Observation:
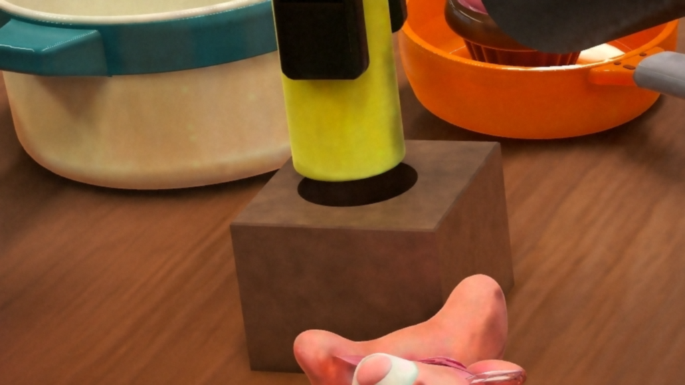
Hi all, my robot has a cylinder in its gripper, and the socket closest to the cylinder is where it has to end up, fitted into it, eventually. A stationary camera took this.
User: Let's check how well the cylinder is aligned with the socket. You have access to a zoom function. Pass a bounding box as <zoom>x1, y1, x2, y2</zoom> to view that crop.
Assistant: <zoom>210, 10, 430, 230</zoom>
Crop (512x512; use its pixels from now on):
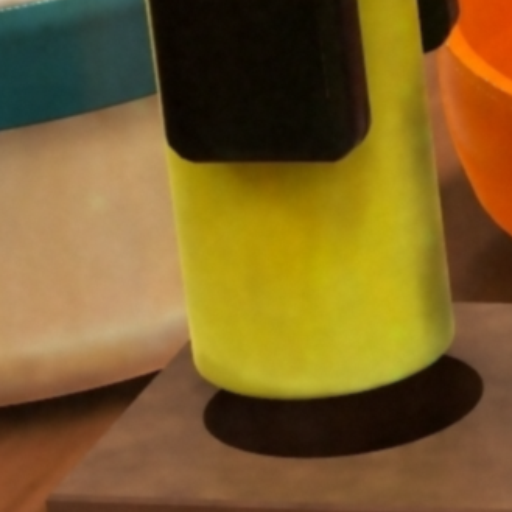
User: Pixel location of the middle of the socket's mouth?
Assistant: (343, 401)
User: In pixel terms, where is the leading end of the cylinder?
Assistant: (324, 349)
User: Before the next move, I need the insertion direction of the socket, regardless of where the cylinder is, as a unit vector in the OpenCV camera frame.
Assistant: [0.12, 0.92, 0.38]
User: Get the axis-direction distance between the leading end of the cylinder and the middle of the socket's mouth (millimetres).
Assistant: 4.6
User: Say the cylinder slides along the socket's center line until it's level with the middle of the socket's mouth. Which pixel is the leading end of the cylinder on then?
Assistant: (329, 386)
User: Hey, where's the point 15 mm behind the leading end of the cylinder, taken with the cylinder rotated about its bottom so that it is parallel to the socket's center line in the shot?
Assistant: (309, 226)
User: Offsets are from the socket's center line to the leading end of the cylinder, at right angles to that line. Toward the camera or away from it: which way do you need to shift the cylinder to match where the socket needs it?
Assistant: Toward
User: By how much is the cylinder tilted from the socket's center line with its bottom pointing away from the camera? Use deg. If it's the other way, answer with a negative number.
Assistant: 0.2
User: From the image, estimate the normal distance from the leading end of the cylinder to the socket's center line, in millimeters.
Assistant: 5.1
